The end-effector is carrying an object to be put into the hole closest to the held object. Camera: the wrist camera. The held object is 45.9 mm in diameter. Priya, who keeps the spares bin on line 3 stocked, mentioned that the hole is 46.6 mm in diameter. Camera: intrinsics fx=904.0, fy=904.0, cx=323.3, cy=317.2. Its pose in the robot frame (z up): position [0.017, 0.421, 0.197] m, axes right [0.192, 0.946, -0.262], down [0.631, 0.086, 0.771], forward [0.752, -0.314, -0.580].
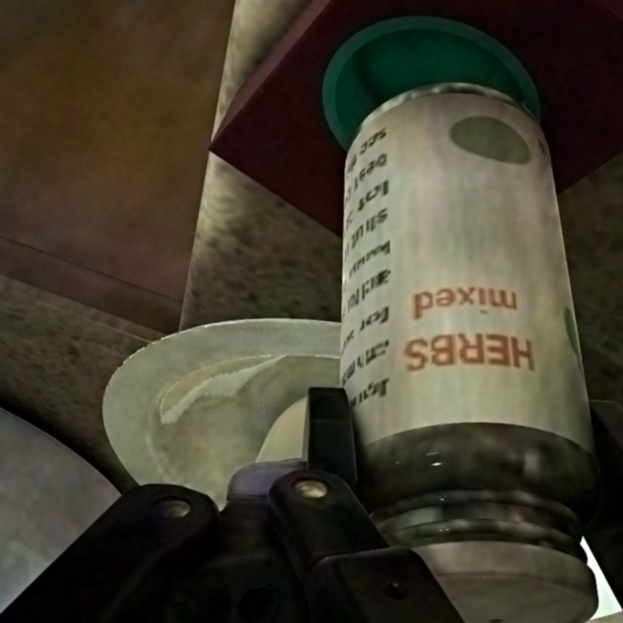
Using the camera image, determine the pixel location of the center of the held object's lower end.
[444, 152]
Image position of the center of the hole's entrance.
[428, 112]
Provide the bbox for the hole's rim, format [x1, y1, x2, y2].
[334, 28, 526, 184]
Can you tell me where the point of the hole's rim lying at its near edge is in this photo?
[450, 32]
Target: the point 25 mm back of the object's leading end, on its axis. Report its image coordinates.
[450, 235]
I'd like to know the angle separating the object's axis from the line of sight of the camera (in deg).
45.3
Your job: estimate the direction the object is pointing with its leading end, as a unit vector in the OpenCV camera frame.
[0.03, -0.82, 0.57]
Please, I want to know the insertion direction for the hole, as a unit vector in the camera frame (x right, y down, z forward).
[0.26, -0.77, 0.58]
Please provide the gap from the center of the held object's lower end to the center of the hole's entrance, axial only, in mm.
13.4
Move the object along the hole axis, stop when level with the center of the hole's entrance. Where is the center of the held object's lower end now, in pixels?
[455, 114]
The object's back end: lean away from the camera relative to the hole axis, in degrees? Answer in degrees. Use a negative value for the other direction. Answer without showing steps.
0.8
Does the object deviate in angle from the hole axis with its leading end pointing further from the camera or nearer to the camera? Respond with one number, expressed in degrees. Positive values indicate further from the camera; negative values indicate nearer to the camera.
-0.8
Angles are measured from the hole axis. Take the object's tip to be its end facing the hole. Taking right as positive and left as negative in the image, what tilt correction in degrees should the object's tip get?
13.7°
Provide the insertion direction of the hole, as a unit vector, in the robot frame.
[0.00, 0.00, -1.00]
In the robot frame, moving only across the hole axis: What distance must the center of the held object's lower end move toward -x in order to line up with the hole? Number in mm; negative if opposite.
0.5
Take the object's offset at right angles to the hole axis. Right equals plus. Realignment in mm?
-6.4 mm
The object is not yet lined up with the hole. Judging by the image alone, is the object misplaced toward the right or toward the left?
Toward the right
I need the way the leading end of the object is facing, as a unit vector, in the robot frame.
[-0.09, -0.22, -0.97]
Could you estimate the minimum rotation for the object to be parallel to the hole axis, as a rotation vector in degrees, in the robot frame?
[13, -5, 0]
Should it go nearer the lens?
No
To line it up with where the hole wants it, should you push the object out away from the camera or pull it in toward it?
Push out
